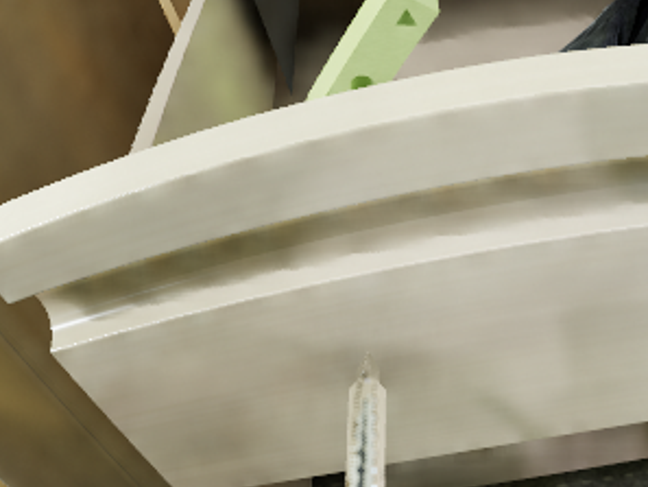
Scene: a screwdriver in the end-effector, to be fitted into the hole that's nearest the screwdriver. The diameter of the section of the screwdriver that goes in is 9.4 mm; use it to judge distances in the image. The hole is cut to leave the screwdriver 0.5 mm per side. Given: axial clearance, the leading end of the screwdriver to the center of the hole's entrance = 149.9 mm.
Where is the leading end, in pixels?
(368, 354)

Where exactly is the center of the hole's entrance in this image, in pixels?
(362, 85)

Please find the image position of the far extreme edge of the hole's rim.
(361, 96)

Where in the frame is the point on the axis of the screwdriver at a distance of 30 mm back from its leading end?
(365, 455)

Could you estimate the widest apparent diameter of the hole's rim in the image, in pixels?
25 px

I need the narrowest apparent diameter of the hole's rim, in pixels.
21 px

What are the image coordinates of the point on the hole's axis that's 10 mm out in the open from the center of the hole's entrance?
(361, 96)

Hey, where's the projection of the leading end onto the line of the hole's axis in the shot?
(349, 354)

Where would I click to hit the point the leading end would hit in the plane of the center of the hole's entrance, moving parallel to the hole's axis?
(374, 85)

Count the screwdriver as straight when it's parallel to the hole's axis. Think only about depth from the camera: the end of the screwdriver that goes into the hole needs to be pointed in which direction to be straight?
Away from the camera

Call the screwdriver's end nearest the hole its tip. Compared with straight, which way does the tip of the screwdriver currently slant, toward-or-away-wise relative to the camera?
Toward the camera
